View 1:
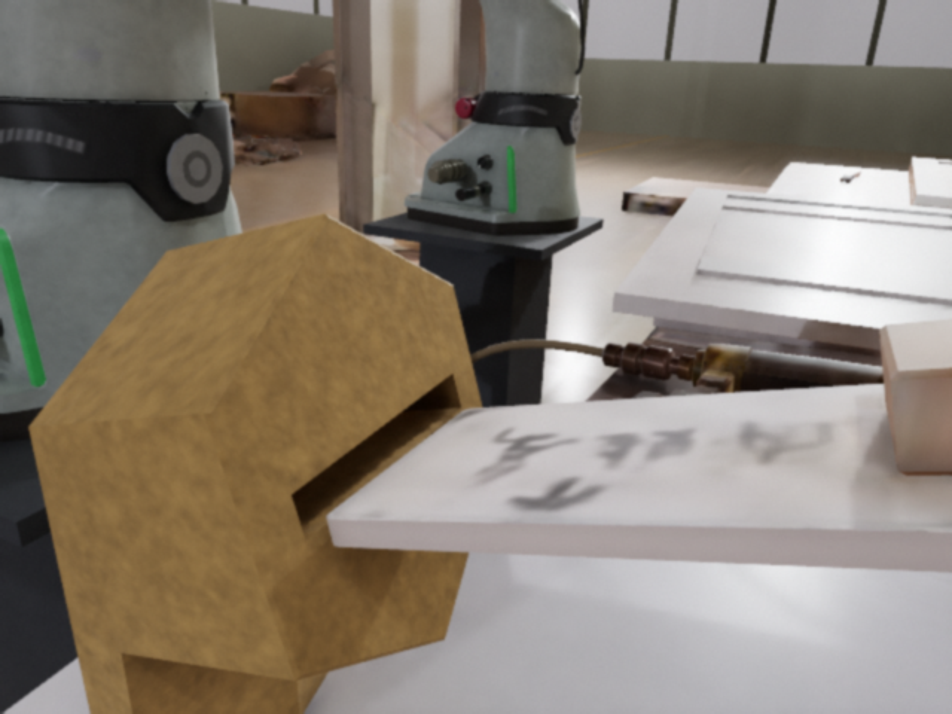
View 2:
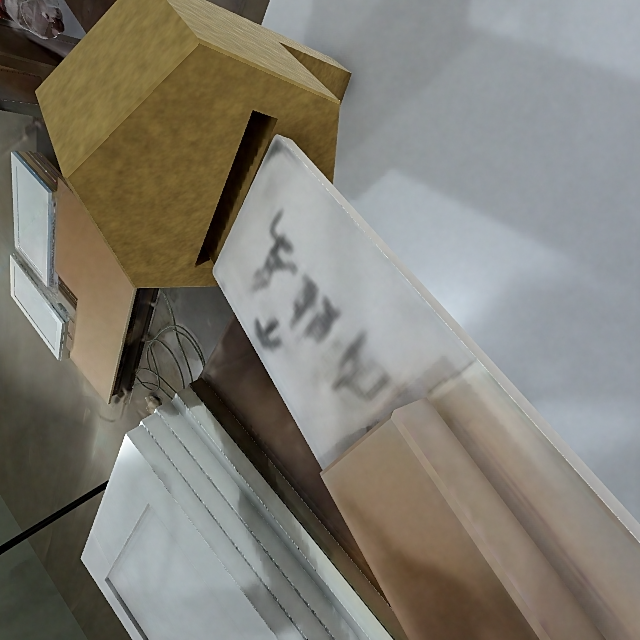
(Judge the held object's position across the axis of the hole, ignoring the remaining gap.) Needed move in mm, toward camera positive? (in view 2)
4.3 mm

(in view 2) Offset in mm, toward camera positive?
-4.3 mm

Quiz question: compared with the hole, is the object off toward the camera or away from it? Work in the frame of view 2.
Away from it

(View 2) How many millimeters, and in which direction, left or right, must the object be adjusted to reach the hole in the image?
2.8 mm, left

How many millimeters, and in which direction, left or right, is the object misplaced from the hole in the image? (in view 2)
2.8 mm, right

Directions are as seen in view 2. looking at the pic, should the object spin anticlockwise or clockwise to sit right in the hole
anticlockwise

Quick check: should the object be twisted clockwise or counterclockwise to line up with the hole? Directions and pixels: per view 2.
counterclockwise

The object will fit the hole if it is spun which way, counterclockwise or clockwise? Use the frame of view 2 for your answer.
counterclockwise
